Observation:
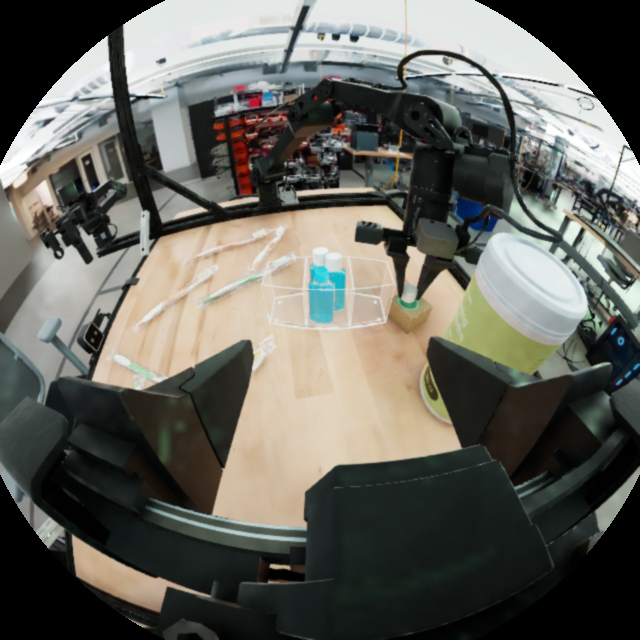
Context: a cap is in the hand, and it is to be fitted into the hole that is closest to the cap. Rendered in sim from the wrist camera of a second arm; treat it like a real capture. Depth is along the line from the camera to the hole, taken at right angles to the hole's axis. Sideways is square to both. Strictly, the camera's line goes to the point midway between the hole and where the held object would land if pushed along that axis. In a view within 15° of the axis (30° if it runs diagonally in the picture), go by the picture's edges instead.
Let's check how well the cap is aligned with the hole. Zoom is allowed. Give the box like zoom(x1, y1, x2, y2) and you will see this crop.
zoom(340, 250, 440, 350)
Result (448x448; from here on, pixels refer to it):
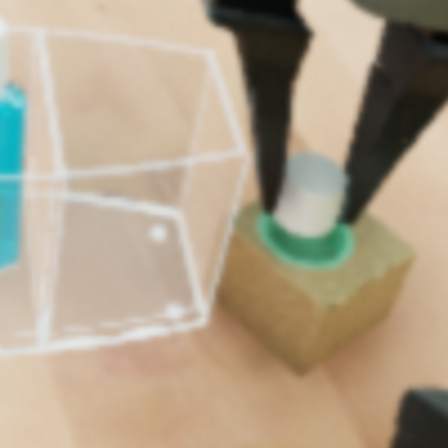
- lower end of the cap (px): [302, 213]
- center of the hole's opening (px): [306, 232]
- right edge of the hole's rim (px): [345, 246]
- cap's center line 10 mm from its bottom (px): [310, 191]
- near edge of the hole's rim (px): [297, 259]
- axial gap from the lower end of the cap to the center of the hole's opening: 7.6 mm
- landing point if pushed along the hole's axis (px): [297, 229]
